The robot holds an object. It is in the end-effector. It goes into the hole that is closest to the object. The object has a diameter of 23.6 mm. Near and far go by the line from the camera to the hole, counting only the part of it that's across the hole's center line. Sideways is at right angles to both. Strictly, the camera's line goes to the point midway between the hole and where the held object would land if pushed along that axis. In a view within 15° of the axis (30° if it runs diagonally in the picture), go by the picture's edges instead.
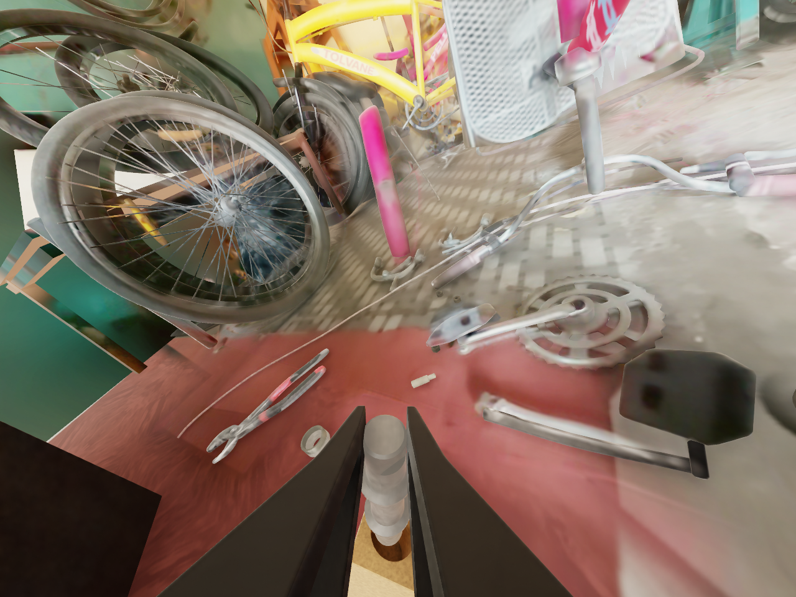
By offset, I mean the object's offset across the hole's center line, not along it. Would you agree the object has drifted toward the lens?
Yes

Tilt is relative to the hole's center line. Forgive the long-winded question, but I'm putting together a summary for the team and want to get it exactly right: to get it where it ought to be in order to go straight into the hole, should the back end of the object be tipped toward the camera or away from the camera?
Away

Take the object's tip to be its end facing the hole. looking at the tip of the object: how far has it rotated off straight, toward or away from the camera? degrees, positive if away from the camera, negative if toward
+11°

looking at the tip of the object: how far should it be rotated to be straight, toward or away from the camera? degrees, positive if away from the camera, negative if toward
-11°

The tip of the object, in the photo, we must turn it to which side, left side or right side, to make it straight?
left

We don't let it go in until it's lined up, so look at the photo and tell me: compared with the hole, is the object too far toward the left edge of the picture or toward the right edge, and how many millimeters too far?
Toward the left edge, 3.1 mm

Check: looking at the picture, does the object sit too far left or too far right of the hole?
Too far left
